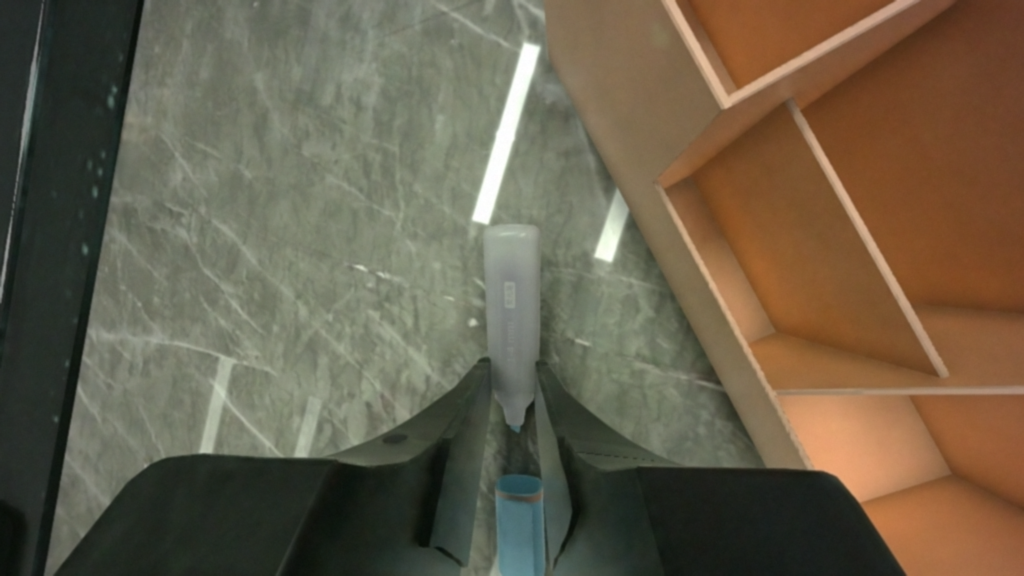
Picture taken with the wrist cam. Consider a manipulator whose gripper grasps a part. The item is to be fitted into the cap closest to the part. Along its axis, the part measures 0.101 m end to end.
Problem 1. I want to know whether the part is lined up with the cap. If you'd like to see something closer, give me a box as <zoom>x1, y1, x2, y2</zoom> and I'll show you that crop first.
<zoom>420, 360, 620, 560</zoom>
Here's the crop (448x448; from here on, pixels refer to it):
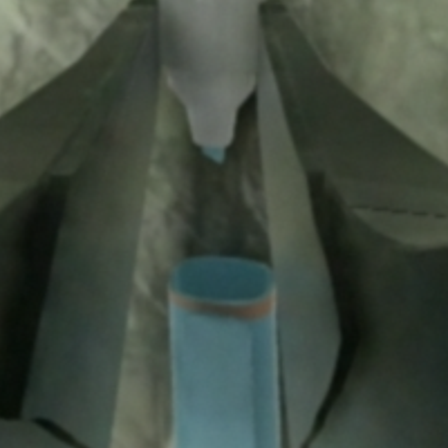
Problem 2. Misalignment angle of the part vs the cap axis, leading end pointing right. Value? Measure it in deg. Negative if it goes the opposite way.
-1.0
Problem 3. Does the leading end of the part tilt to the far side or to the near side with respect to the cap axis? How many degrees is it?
far side, 15.8°
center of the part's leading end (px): (216, 159)
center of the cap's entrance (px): (221, 279)
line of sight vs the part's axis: 47.4°
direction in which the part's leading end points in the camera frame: [0.02, 0.95, 0.31]
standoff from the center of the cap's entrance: 25.7 mm
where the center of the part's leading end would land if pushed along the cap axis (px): (220, 272)
